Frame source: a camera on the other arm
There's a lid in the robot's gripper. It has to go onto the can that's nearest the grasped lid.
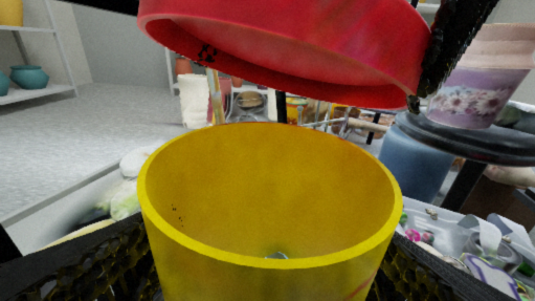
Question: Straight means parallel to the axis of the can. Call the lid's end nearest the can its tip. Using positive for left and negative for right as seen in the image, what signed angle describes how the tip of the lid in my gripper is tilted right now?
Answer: 11°

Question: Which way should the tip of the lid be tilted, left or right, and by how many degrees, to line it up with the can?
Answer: Right, 11 degrees

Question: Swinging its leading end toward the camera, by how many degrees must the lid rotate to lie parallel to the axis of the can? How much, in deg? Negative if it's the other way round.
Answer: -16

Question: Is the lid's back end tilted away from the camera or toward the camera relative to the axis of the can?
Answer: away

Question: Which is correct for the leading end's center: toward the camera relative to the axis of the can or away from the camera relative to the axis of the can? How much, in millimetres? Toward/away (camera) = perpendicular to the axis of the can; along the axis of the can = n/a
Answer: away, 14 mm

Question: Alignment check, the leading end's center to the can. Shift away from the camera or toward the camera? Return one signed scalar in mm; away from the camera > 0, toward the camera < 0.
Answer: -14
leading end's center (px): (277, 77)
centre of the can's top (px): (271, 159)
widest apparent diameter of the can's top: 267 px
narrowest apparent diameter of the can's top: 143 px
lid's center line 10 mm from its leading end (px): (285, 49)
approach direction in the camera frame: [-0.07, 0.90, 0.44]
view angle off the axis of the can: 62°
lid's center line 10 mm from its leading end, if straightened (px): (280, 47)
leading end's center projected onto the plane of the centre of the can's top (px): (272, 142)
